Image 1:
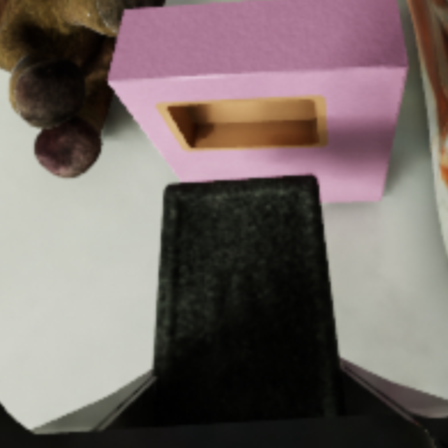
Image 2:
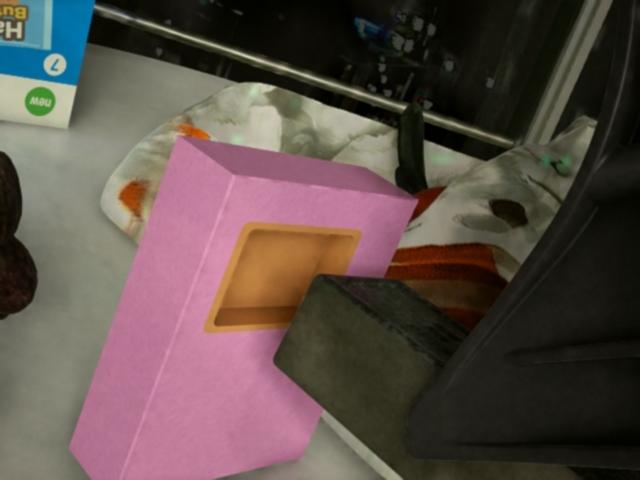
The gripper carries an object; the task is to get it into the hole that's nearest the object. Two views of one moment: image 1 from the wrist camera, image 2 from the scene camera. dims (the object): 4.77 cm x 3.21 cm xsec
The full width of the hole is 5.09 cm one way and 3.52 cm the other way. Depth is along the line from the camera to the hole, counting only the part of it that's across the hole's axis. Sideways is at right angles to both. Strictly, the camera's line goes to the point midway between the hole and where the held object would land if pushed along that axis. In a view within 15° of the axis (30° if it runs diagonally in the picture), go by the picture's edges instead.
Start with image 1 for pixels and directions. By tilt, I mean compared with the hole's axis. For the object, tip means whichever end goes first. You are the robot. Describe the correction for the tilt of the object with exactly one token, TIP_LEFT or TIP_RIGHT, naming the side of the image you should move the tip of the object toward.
TIP_RIGHT
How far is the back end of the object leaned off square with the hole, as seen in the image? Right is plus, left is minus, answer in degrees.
4.3°
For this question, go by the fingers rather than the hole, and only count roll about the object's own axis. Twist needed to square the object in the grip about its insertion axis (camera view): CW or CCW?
CW
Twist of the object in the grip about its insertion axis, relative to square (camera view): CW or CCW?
CCW
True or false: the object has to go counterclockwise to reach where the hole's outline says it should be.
True.
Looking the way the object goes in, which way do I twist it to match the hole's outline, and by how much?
Counterclockwise, 4.9°
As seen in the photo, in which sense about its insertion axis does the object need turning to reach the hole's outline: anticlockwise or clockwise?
anticlockwise
